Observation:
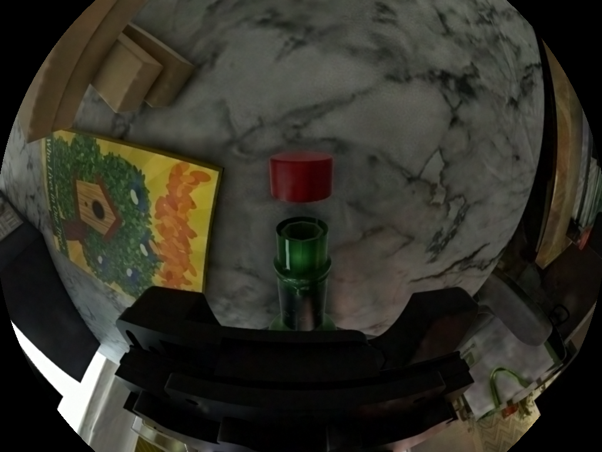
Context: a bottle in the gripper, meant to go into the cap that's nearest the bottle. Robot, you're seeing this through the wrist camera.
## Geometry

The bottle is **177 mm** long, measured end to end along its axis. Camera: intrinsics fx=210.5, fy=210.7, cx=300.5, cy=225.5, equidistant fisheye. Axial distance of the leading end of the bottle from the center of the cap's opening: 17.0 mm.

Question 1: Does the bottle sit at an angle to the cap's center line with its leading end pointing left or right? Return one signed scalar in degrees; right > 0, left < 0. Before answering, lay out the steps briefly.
Leading end at (302, 227)
50 mm back along its center line: (302, 305)
If it were straight, that would be at (303, 304)
The difference has a component of 0.4 px left
At about 1.77 px/mm, that's 0.4 / 1.77 = 0.2 mm
Its back end leans asin(0.2 / 50) = 0° that way
Answer: 0
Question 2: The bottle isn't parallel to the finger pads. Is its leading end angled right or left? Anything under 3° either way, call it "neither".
neither
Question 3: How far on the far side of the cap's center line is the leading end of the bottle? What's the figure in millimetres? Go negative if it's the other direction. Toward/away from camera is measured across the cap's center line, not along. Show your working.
Leading end at (302, 227), cap at (301, 191)
Gap along the axis ≈ 17.0 mm
Pushed straight in, it lands at (301, 189)
Its miss has a component of 1.3 px away from the camera
Scale that way ≈ 0.84 px/mm
Offset = 1.3 / 0.84 = 1.5 mm
Answer: 1.5
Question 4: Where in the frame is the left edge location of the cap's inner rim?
(272, 191)
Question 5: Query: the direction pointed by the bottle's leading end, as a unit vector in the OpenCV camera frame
[-0.01, -0.88, -0.47]
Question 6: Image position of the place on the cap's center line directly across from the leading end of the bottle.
(302, 229)
